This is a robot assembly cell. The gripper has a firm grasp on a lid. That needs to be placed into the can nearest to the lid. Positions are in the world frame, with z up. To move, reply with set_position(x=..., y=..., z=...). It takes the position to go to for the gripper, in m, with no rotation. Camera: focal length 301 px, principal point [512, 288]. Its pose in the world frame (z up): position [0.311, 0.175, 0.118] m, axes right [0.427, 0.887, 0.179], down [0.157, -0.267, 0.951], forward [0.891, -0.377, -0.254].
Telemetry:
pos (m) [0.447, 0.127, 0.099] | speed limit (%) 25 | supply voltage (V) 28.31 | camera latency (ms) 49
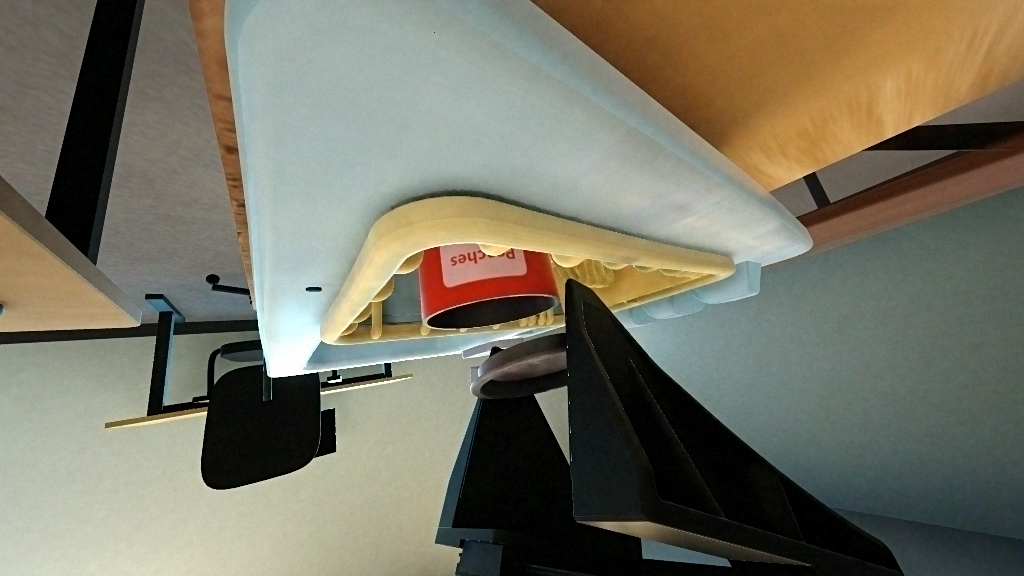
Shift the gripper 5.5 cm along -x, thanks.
set_position(x=0.392, y=0.127, z=0.099)
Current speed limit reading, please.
25%
